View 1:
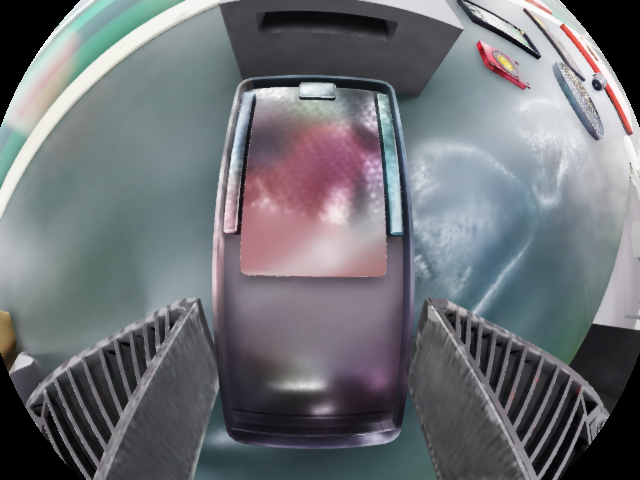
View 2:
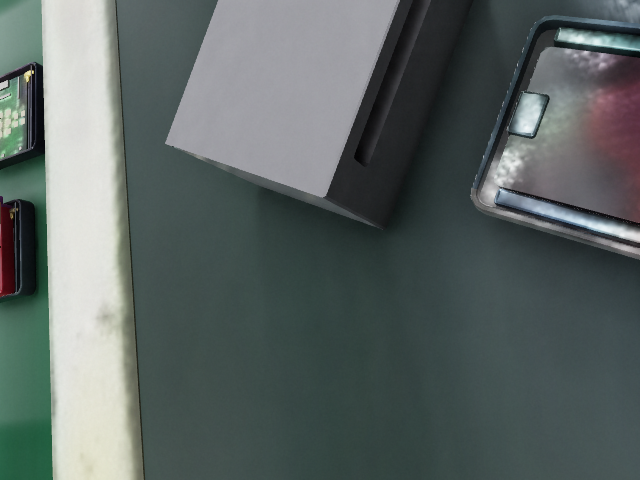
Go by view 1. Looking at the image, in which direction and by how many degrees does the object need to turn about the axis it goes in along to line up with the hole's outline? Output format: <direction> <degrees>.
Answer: clockwise 2
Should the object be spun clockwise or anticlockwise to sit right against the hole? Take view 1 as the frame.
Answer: clockwise
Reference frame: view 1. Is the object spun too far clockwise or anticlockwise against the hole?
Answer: anticlockwise
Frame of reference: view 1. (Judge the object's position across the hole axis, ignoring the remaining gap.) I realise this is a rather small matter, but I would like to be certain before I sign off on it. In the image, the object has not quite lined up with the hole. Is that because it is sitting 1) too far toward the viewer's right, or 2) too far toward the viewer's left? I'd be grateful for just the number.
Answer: 2
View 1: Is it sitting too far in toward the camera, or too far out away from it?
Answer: Too far out away from it
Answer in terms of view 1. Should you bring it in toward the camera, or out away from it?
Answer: In toward the camera
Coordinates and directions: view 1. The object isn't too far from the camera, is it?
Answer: Yes, it is.
